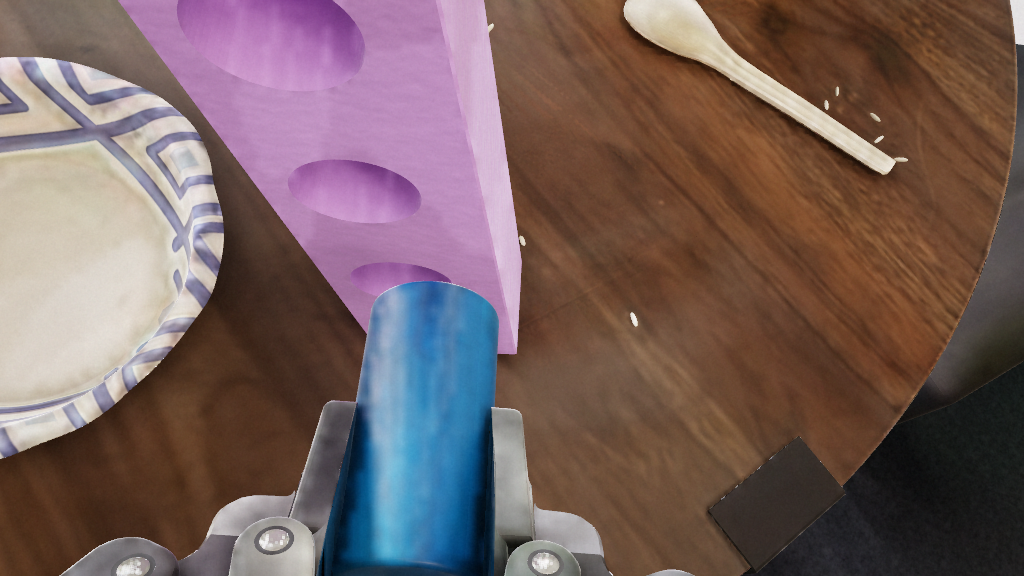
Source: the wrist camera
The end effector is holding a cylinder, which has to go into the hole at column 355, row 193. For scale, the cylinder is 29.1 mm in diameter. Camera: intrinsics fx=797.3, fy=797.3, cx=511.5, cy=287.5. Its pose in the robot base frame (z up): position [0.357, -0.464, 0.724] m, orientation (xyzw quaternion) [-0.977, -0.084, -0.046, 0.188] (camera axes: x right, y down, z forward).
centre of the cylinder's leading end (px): [435, 316]
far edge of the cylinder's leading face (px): [428, 348]
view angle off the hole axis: 62.9 degrees
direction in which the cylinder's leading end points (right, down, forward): [0.04, -0.81, 0.58]
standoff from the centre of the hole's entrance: 28.5 mm
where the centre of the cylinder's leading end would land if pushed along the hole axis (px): [446, 204]

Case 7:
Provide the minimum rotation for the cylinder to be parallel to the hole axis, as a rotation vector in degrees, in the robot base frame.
[14, 1, 1]

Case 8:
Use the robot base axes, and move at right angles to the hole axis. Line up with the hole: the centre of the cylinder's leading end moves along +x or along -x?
-x

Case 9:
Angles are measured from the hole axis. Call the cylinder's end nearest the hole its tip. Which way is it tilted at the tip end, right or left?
right

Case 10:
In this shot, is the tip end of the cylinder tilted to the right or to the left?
It's tilted to the right.

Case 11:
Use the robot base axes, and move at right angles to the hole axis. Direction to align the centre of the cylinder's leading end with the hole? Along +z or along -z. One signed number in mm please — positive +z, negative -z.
0.7

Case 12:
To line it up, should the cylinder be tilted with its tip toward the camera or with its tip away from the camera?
Tilt it 13.7° with its tip toward the camera.

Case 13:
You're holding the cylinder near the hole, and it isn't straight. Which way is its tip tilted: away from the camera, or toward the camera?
away
